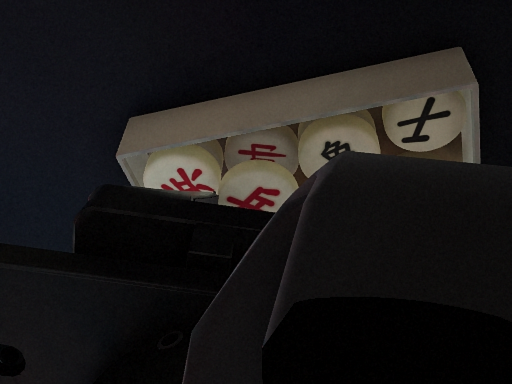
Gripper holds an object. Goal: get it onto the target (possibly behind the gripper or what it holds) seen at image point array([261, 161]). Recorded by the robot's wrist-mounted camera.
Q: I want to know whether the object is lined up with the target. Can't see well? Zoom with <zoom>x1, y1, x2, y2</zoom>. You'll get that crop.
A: <zoom>200, 100, 350, 250</zoom>
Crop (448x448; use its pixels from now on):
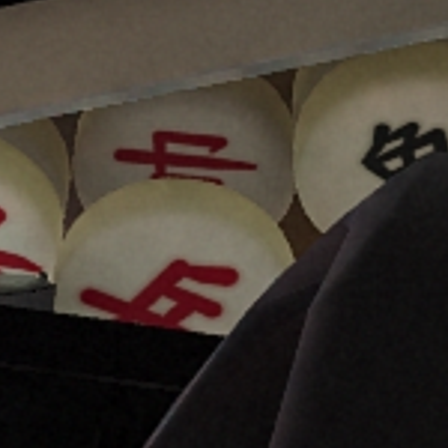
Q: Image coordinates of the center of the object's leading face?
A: [175, 273]
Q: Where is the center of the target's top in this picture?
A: [184, 183]
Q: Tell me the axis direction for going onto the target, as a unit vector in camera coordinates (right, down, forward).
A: [0.05, -0.67, 0.74]
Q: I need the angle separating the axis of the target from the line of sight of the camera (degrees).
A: 39
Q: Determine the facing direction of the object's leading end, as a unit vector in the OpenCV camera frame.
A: [0.03, -0.57, 0.82]
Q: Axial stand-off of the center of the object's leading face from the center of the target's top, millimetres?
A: 15 mm
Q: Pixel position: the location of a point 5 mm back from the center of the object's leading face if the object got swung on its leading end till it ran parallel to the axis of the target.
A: [173, 304]
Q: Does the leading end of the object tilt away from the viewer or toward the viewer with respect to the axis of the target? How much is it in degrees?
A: 8° away
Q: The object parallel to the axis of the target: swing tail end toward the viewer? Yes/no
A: No
